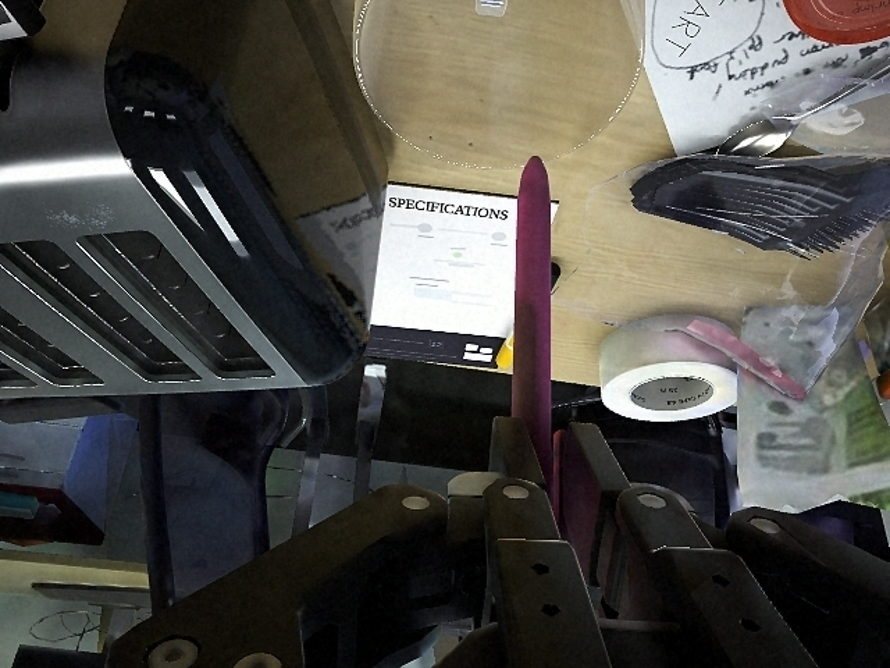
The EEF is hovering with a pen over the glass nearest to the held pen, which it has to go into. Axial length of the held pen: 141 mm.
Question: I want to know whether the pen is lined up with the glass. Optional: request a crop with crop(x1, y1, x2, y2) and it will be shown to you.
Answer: crop(320, 0, 840, 520)
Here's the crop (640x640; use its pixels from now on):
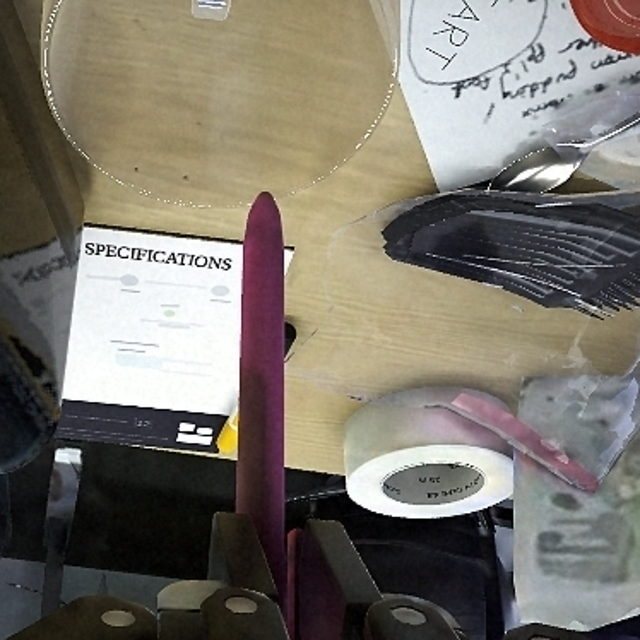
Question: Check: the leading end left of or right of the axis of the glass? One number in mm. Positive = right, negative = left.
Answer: 11
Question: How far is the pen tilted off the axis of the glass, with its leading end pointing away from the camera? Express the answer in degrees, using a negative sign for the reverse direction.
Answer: -5
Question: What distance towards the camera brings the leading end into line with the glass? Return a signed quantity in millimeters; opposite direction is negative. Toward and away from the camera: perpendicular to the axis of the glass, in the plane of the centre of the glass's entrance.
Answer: 30
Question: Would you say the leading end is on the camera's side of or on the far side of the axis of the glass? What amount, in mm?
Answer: far side, 30 mm
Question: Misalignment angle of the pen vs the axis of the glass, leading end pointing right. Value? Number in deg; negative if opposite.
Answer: 1
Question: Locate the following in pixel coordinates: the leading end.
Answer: (265, 192)
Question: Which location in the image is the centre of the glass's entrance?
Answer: (217, 84)
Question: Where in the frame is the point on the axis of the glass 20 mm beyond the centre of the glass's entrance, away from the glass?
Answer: (215, 148)
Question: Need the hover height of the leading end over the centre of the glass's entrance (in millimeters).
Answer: 3 mm
